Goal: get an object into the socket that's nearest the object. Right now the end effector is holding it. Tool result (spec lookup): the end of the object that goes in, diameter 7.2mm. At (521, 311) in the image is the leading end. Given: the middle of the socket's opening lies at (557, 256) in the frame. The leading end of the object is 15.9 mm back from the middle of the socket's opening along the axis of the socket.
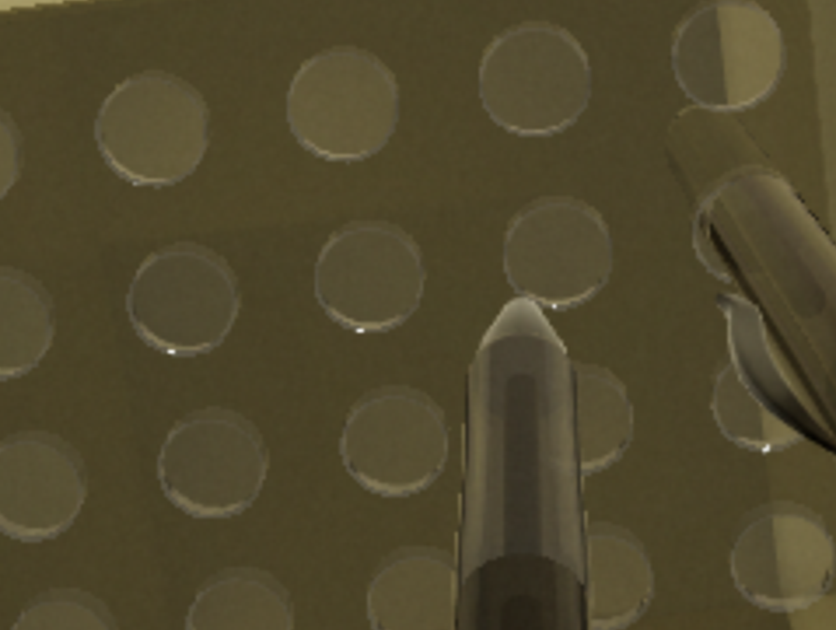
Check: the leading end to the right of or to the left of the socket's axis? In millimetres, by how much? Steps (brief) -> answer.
Leading end at (521, 311), socket at (557, 256)
Gap along the axis ≈ 15.9 mm
Pushed straight in, it lands at (520, 262)
Its miss has a component of 37.5 px left
Scale that way ≈ 9.34 px/mm
Offset = 37.5 / 9.34 = 4.0 mm
Answer: left, 4.0 mm

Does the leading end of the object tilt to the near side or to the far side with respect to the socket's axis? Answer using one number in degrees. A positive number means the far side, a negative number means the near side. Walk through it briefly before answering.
Leading end at (521, 311)
50 mm back along its center line: (522, 578)
If it were straight, that would be at (526, 519)
The difference has a component of 59.7 px to the far side
At about 11.74 px/mm, that's 59.7 / 11.74 = 5.1 mm
Its rear end leans asin(5.1 / 50) = 6° that way, so its leading end points to the near side
Answer: -6

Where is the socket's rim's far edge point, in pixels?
(560, 305)

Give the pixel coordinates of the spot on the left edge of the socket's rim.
(506, 259)

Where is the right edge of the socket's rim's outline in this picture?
(609, 254)

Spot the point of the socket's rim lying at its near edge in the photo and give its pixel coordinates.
(555, 207)

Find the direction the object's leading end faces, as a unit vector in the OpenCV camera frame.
[0.02, -0.36, 0.93]
